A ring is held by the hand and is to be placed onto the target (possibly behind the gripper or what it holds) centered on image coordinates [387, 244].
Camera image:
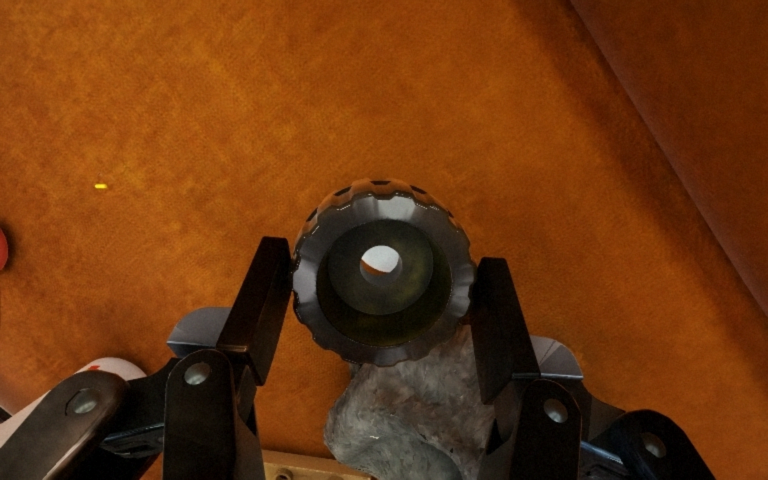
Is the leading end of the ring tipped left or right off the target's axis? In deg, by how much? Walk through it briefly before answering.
Leading end at (379, 256)
30 mm back along its center line: (384, 284)
If it were straight, that would be at (366, 290)
The difference has a component of 15.1 px right
At about 3.25 px/mm, that's 15.1 / 3.25 = 4.6 mm
Its tail end leans asin(4.6 / 30) = 9° that way, so its leading end points left
So: 9° left

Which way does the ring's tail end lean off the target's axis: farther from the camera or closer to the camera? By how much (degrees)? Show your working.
Leading end at (379, 256)
30 mm back along its center line: (384, 284)
If it were straight, that would be at (366, 290)
The difference has a component of 10.3 px closer to the camera
At about 2.93 px/mm, that's 10.3 / 2.93 = 3.5 mm
Its tail end leans asin(3.5 / 30) = 7° that way, so its leading end points farther from the camera
So: 7° closer

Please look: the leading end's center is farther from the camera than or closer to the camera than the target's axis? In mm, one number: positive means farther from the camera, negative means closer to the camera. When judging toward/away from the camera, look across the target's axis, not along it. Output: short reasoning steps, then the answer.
Leading end at (379, 256), target at (387, 244)
Gap along the axis ≈ 7.9 mm
Pushed straight on, it lands at (381, 249)
Its miss has a component of 6.4 px farther from the camera
Scale that way ≈ 2.25 px/mm
Offset = 6.4 / 2.25 = 2.8 mm
So: 2.8

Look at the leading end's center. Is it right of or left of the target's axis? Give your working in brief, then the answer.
Leading end at (379, 256), target at (387, 244)
Gap along the axis ≈ 7.9 mm
Pushed straight on, it lands at (381, 249)
Its miss has a component of 4.3 px left
Scale that way ≈ 2.4 px/mm
Offset = 4.3 / 2.4 = 1.8 mm
So: left

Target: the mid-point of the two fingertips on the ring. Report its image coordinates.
(387, 256)

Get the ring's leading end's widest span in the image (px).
155

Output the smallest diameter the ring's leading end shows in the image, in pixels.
148

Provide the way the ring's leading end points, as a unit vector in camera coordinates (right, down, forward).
[-0.07, -0.24, 0.97]
